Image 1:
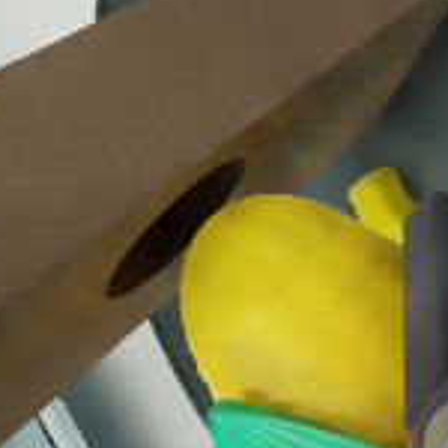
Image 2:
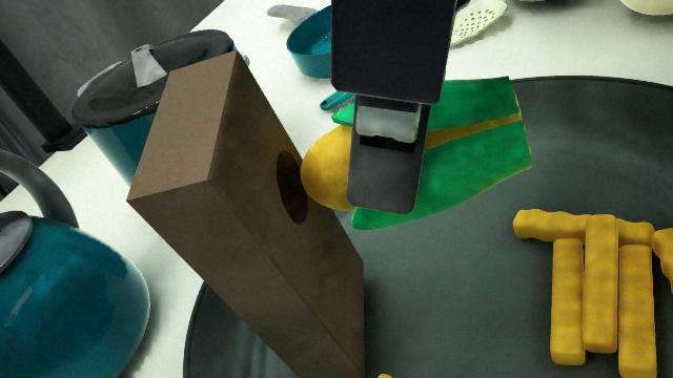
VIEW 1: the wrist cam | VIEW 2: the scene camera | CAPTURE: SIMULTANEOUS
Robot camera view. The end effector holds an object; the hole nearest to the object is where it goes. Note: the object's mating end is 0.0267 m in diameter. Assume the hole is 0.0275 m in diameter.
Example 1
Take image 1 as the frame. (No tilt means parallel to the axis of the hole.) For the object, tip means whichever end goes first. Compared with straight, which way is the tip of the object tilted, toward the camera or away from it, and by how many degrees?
Away from the camera, 3°
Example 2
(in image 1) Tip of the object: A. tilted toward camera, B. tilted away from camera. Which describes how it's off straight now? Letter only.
B
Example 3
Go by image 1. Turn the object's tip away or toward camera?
toward
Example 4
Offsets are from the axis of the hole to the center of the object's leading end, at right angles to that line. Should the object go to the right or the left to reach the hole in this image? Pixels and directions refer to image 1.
The left
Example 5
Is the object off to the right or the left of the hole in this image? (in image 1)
The right
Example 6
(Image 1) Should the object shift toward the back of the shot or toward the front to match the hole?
Toward the back
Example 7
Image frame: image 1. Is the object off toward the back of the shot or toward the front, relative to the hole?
Toward the front
